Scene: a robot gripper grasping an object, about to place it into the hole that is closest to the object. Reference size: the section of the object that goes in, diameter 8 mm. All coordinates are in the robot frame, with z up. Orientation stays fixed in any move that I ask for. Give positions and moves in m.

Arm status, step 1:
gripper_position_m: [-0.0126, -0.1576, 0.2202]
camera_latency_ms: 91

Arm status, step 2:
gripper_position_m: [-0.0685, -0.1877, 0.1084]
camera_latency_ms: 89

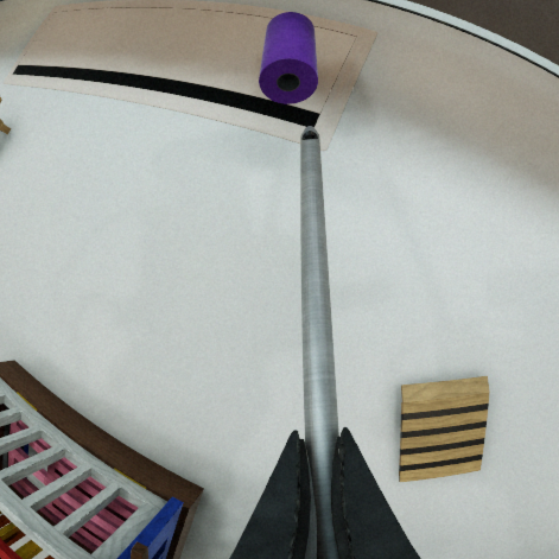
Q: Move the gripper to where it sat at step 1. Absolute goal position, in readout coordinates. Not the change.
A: [-0.0126, -0.1576, 0.2202]

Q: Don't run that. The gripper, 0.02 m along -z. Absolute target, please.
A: [-0.0685, -0.1877, 0.0884]

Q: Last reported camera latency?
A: 89 ms
